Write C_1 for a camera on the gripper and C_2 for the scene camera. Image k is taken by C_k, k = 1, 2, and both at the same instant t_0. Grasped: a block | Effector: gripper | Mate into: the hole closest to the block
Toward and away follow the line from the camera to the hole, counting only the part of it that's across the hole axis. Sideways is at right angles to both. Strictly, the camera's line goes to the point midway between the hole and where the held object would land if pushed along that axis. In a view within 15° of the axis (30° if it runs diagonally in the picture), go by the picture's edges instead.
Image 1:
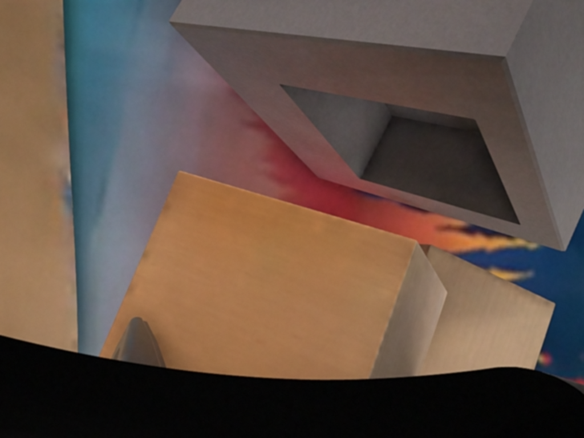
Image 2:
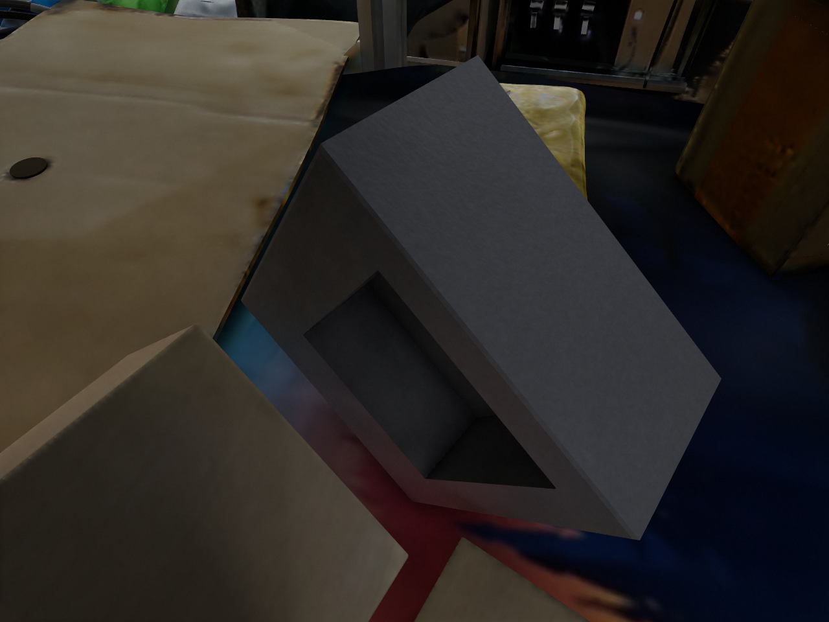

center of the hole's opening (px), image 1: (402, 156)
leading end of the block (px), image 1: (325, 236)
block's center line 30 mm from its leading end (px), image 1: (283, 345)
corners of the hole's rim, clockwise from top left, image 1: (278, 83), (475, 119), (520, 225), (359, 178)
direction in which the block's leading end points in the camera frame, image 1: [0.36, -0.92, 0.16]
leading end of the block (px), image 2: (251, 441)
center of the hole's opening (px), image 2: (406, 397)
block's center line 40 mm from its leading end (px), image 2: (82, 619)
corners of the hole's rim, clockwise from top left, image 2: (302, 334), (377, 269), (556, 489), (424, 478)
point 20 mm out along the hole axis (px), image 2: (352, 454)
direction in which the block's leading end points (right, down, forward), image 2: [0.55, -0.62, 0.56]
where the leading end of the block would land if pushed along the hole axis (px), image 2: (362, 342)
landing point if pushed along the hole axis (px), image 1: (383, 123)
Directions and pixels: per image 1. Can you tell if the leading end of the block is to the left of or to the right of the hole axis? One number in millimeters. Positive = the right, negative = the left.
-9
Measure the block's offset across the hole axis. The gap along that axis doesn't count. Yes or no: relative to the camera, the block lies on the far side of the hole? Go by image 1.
No
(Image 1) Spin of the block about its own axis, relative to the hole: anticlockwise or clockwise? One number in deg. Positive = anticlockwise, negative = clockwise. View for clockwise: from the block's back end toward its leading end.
-12
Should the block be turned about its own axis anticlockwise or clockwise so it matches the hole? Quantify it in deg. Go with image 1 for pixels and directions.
anticlockwise, 12°
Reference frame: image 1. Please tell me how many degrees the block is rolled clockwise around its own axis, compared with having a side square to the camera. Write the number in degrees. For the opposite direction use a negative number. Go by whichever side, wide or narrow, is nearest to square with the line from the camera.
-21
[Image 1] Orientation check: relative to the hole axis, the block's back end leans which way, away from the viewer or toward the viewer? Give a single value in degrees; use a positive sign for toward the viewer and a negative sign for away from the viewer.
-1
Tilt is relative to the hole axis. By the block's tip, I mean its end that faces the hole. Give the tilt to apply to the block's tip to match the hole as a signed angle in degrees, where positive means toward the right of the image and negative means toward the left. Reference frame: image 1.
+7°
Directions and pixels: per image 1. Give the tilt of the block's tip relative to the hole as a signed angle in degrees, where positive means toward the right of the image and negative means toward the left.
-7°
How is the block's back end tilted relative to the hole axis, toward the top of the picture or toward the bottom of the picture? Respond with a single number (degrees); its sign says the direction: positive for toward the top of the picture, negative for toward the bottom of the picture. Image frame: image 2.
-5
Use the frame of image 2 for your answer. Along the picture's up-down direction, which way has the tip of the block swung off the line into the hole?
Upward
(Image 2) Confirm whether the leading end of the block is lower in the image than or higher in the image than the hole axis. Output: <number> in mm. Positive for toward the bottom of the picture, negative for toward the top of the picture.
-18
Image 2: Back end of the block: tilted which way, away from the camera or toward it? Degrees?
Toward the camera, 4°
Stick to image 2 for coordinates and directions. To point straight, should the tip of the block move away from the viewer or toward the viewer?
toward
